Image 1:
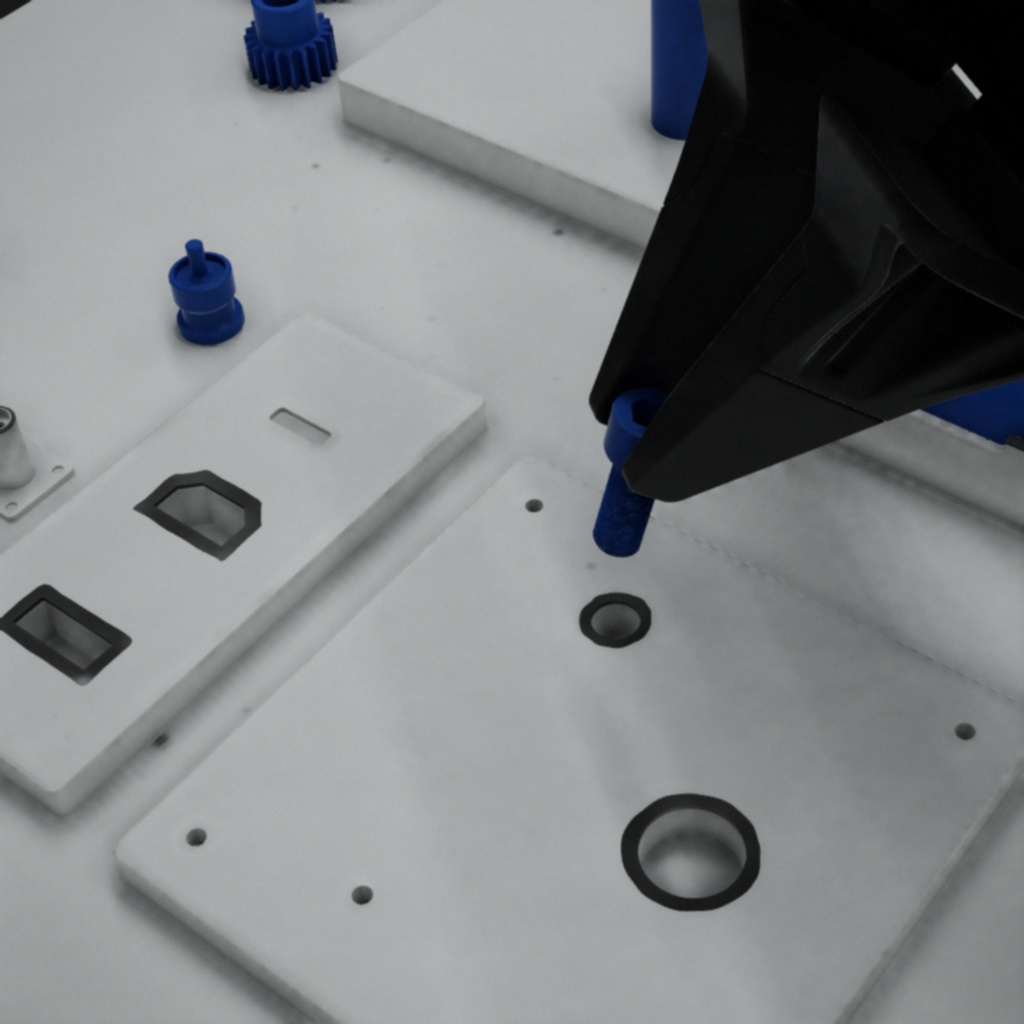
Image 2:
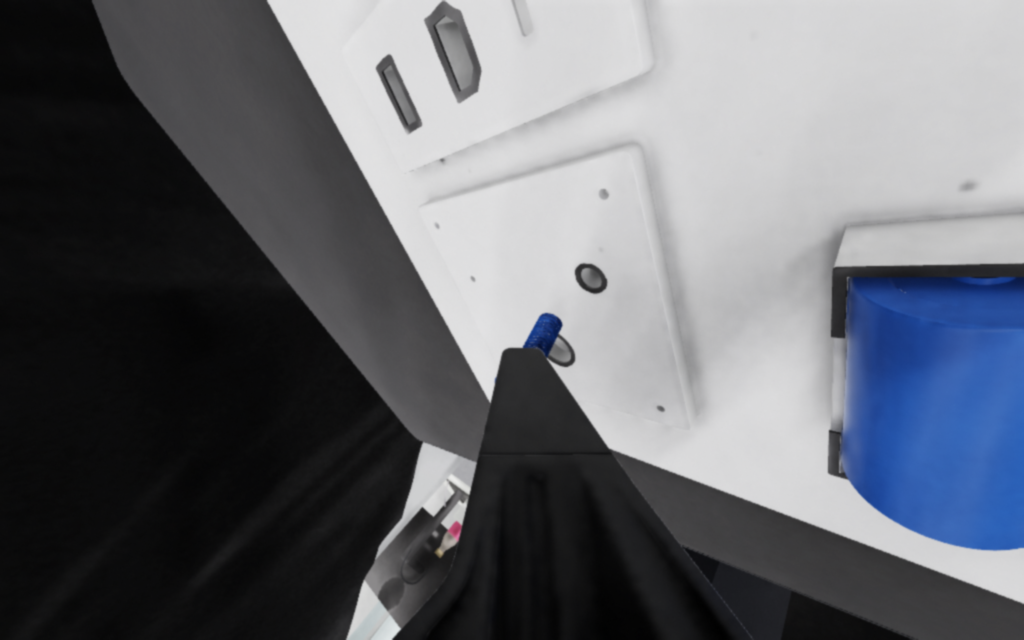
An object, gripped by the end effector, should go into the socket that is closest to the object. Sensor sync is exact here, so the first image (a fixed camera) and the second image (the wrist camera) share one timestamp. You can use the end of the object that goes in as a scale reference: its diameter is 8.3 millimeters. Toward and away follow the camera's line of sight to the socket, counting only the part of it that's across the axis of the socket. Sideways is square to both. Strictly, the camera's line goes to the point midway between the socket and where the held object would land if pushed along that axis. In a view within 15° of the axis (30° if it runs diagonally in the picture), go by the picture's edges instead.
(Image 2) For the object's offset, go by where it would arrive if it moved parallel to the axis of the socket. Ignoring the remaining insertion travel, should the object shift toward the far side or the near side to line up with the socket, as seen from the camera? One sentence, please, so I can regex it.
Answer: It should shift toward the near side.
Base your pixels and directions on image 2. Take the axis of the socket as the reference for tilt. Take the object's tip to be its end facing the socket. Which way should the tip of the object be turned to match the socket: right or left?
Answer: Right
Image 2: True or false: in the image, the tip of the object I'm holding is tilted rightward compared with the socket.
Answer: False
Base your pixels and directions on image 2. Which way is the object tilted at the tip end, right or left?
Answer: Left
